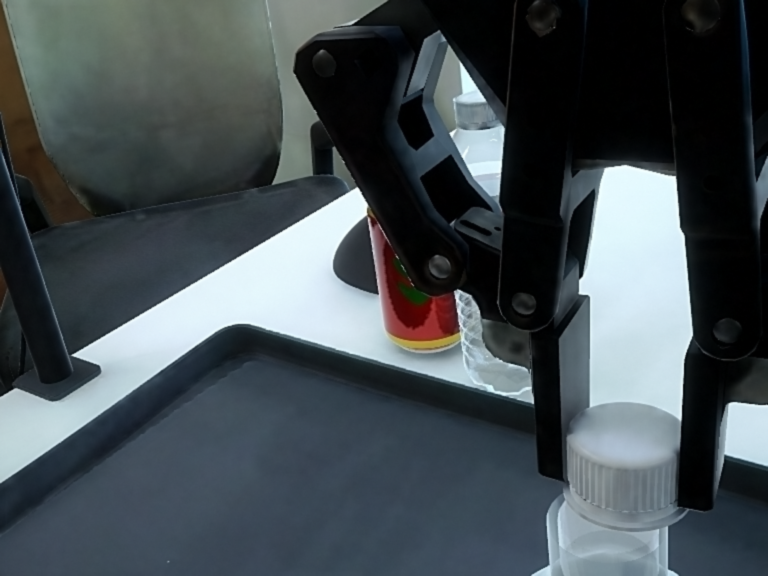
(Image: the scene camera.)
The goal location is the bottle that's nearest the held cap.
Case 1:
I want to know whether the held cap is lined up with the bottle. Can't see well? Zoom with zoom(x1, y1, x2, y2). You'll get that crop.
zoom(430, 286, 720, 576)
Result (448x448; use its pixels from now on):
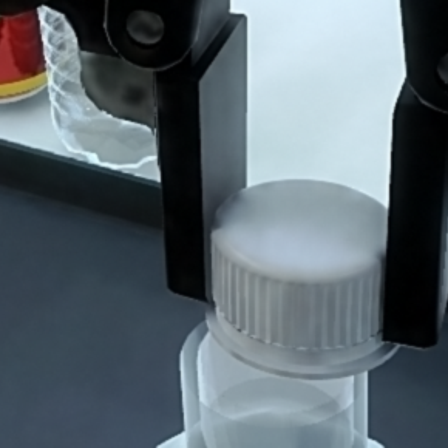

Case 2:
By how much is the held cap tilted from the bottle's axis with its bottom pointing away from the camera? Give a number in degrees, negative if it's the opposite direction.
-4

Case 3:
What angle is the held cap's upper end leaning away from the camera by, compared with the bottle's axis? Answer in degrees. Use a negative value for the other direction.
4
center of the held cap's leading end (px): (303, 320)
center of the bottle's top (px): (274, 358)
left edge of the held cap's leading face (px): (206, 315)
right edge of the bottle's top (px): (355, 362)
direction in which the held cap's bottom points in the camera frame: [0.10, 0.91, 0.39]
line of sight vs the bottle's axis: 48°
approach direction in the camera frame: [0.13, 0.88, 0.45]
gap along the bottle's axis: 7.2 mm
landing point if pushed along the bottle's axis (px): (304, 359)
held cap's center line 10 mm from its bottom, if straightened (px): (303, 264)
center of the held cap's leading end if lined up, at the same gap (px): (274, 319)
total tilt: 4°
